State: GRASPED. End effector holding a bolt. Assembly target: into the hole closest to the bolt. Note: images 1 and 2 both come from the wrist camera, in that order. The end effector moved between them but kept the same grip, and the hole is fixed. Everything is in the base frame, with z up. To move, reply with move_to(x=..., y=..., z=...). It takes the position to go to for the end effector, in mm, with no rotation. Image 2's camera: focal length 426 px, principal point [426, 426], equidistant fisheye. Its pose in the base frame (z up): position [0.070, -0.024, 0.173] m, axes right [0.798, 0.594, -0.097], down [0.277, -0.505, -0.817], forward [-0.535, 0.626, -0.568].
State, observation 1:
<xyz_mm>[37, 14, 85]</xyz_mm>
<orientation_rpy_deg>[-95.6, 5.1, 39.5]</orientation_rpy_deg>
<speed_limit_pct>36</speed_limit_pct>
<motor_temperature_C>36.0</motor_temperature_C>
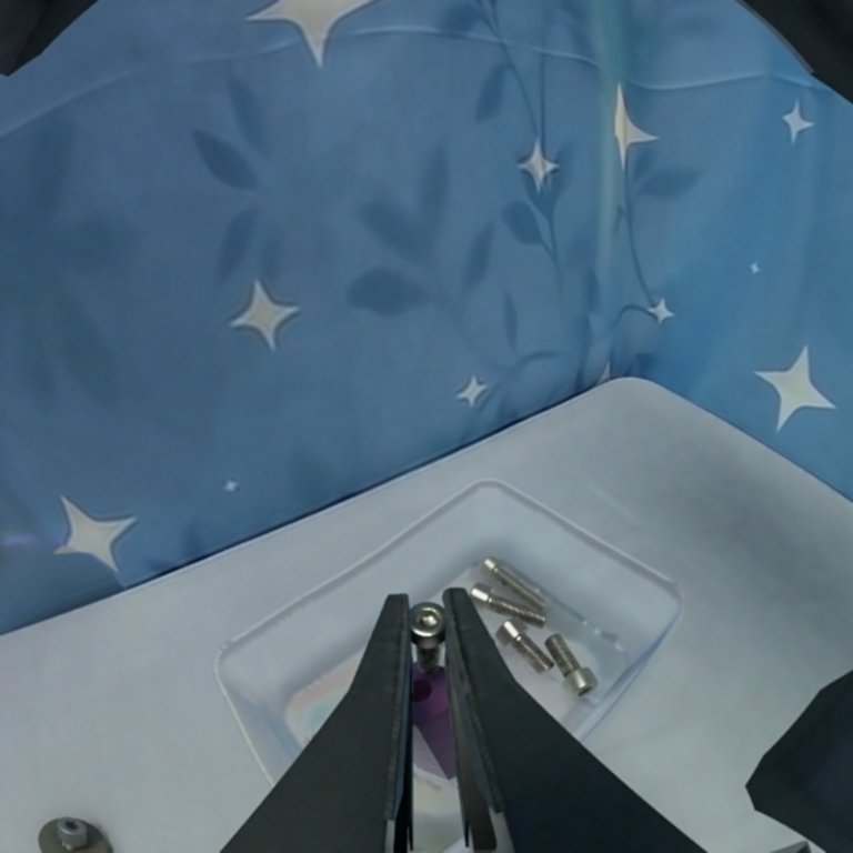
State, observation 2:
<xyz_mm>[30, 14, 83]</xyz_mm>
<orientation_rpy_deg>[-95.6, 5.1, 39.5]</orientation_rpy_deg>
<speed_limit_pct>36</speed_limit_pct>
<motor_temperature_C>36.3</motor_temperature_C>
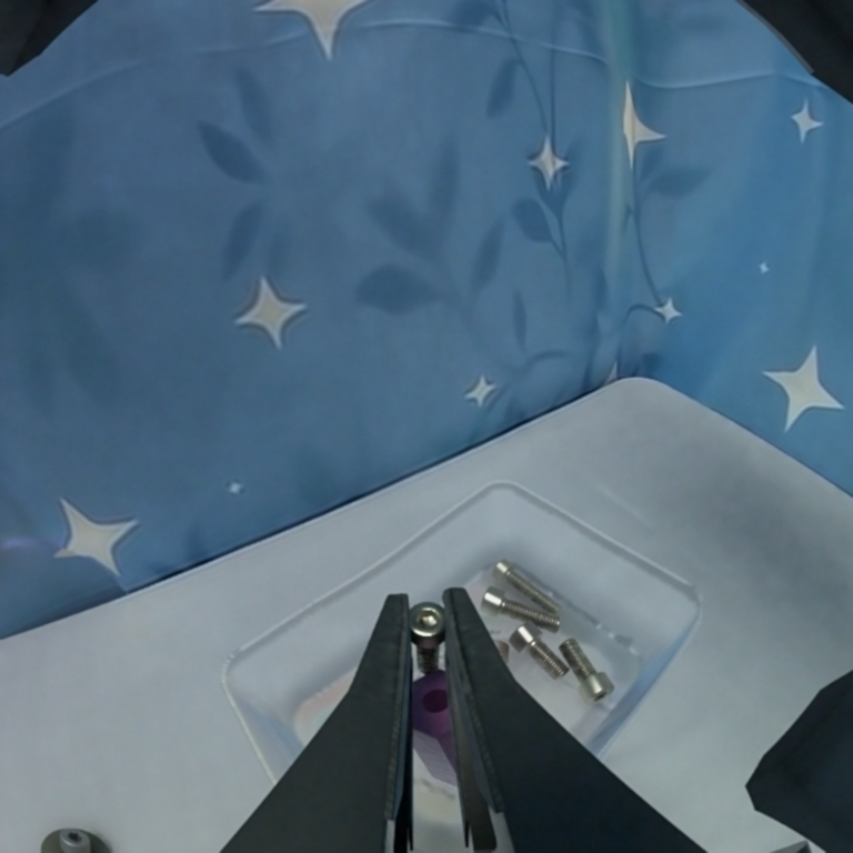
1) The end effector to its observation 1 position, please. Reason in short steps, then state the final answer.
Now at [30, 14, 83]
Move by [7, 0, 2]
x: 30 + 7 = 37
y: 14 + 0 = 14
z: 83 + 2 = 85
=> move_to(x=37, y=14, z=85)
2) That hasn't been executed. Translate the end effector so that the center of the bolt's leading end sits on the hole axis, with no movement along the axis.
move_to(x=36, y=8, z=85)
